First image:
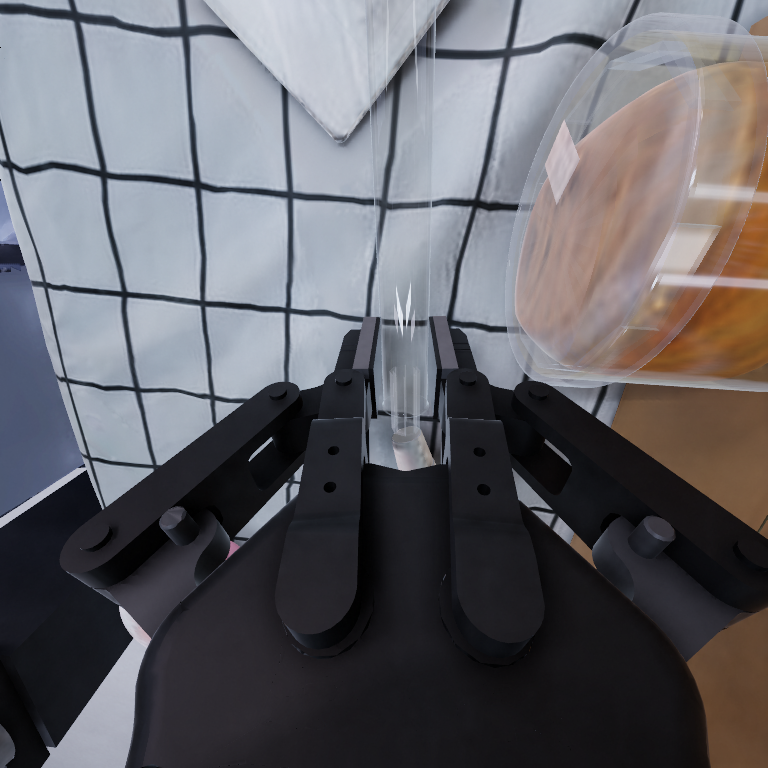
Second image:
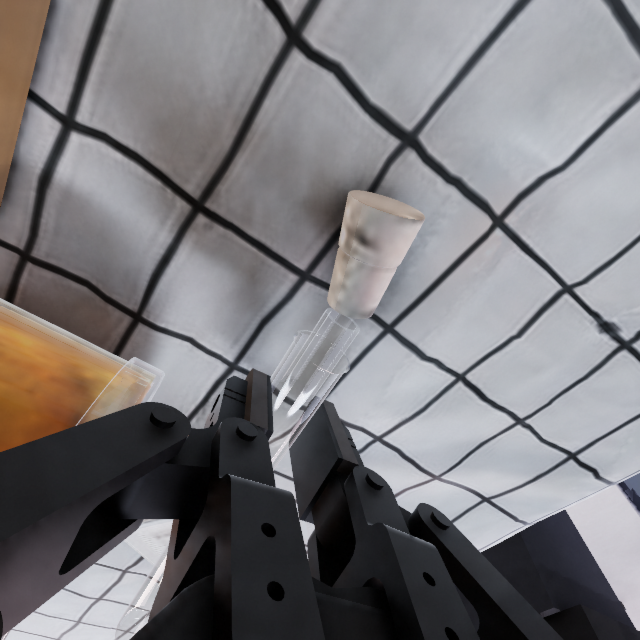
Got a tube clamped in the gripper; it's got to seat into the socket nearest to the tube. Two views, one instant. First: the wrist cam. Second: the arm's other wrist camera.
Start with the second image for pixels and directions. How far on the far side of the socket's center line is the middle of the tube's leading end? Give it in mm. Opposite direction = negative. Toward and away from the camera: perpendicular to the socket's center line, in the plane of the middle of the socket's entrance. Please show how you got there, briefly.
The second image: leading end at (343, 320), socket at (349, 306)
The first image: leading end at (405, 428), socket at (406, 434)
Let g be the gap along the axis, d the offset away from the second image's camera, and s the offset to the right in the second image
s ≈ -0.5 mm
In the second image it looks 4.8 mm out along the axis: 0.9 g - 0.45 d = 4.8
In the first image it looks 2.8 mm out along the axis: 0.87 g + 0.49 d - 0.04 s = 2.8
Solving: g = 4.3 mm, d = -2.0 mm
Answer: -2.0

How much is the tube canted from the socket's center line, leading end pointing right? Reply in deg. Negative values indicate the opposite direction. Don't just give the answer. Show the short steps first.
Leading end at (343, 320)
50 mm back along its center line: (269, 429)
If it were straight, that would be at (303, 429)
The difference has a component of 30.7 px left
At about 2.71 px/mm, that's 30.7 / 2.71 = 11.3 mm
Its back end leans asin(11.3 / 50) = 13° that way, so its leading end points right
Answer: 13

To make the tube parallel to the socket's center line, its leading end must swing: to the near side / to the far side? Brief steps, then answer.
Leading end at (343, 320)
50 mm back along its center line: (269, 429)
If it were straight, that would be at (303, 429)
The difference has a component of 16.4 px to the near side
At about 2.1 px/mm, that's 16.4 / 2.1 = 7.8 mm
Its back end leans asin(7.8 / 50) = 9° that way, so its leading end points to the far side
Answer: near side
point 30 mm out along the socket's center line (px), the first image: (387, 377)
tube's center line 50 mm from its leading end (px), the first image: (404, 323)
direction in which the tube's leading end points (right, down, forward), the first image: [0.04, 0.88, 0.46]
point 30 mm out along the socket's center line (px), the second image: (323, 378)
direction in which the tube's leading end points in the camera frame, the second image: [0.50, -0.79, -0.36]
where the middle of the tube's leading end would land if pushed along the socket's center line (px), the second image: (347, 308)
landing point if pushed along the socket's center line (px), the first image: (408, 435)
